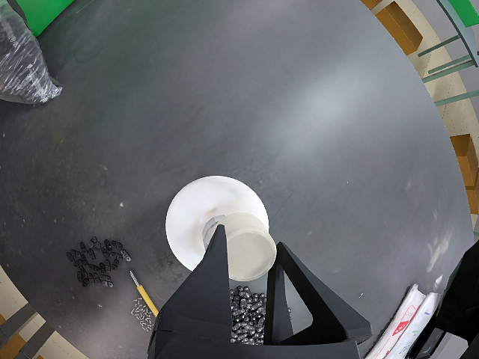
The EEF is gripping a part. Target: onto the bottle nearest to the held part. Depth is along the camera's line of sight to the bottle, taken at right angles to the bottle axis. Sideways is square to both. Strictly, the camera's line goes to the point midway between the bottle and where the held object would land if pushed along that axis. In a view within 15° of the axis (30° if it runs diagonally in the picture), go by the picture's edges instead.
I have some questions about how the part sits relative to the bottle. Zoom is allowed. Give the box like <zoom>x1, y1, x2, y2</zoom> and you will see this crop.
<zoom>150, 170, 280, 300</zoom>
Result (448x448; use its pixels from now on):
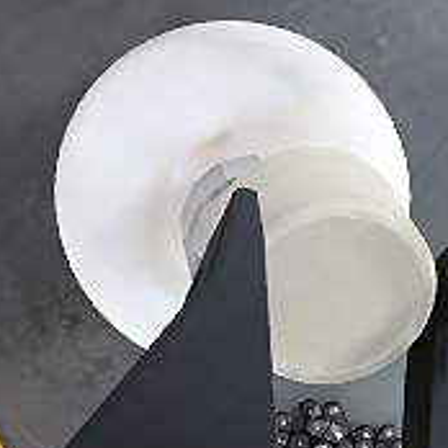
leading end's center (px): x=310, y=240
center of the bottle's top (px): x=262, y=247
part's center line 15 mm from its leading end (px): x=323, y=274
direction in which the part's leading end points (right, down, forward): [-0.16, -0.14, 0.98]
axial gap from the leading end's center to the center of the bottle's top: 6.3 mm
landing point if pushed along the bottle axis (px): x=304, y=232
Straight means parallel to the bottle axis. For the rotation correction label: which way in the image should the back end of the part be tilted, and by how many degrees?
Right, 6°
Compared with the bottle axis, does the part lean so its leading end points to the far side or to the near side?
near side
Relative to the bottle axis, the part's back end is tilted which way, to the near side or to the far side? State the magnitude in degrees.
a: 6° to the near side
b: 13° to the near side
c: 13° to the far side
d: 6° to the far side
d
